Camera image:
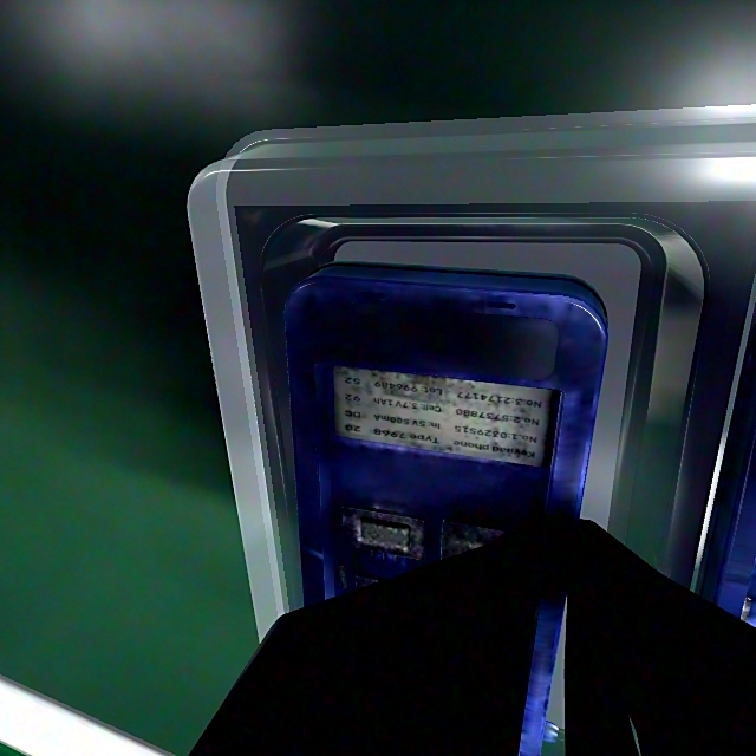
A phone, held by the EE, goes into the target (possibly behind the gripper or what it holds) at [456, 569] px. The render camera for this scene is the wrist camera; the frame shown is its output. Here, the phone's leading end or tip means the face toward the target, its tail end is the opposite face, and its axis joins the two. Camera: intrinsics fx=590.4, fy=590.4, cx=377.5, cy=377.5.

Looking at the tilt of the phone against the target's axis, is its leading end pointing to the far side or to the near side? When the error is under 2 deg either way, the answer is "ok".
ok
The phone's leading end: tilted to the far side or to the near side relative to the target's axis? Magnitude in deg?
far side, 1 deg
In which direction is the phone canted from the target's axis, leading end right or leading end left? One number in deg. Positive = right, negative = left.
-1
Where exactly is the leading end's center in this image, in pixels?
(442, 553)
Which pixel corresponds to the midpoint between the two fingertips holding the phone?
(558, 545)
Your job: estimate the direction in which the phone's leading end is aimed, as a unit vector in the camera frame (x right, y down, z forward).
[0.28, -0.38, 0.88]
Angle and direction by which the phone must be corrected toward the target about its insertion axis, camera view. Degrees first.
3° counterclockwise
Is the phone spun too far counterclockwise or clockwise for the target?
Clockwise
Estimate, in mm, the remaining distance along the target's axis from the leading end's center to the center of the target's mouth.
3.3 mm
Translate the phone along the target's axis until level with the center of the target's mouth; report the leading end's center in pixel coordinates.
(445, 544)
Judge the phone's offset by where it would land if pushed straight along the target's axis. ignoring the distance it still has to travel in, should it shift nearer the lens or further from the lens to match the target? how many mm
further from the lens, 6.0 mm
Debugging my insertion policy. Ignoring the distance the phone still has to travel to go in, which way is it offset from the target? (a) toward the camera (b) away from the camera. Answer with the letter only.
a
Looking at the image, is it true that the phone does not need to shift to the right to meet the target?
No
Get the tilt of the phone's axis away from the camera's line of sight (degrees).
41 deg
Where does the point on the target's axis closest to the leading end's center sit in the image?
(454, 579)
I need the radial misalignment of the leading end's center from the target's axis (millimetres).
7.3 mm
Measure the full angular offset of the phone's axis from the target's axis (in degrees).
1 deg
